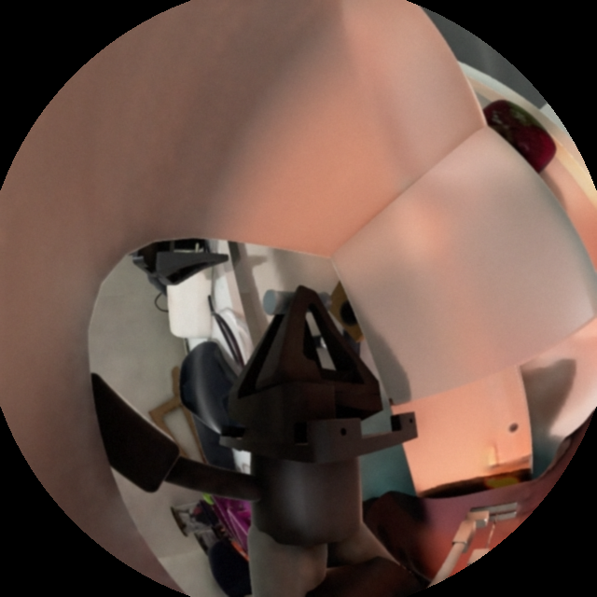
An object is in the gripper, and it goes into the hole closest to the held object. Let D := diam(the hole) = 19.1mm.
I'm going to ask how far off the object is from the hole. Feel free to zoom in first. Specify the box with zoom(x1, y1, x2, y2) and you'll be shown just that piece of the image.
zoom(230, 230, 360, 360)
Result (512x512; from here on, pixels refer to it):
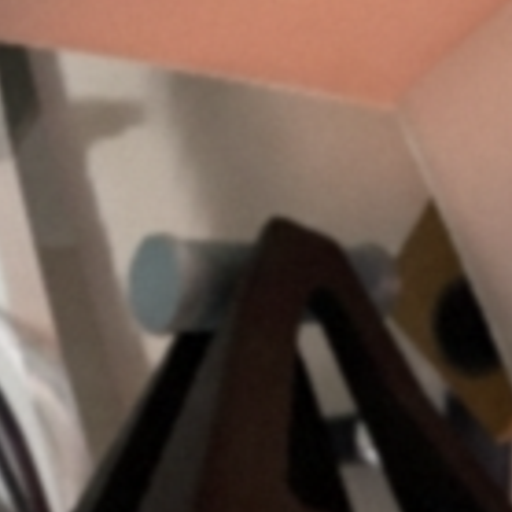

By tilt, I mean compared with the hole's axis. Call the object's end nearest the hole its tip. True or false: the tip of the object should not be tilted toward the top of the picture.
False

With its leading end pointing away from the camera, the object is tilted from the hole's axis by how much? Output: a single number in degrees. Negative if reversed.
0.7
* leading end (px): (369, 284)
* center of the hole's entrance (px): (471, 326)
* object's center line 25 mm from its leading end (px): (273, 284)
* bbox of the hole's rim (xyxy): [437, 283, 506, 369]
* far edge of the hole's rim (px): (437, 329)
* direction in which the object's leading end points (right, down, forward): [0.76, 0.01, 0.65]
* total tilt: 2.4°
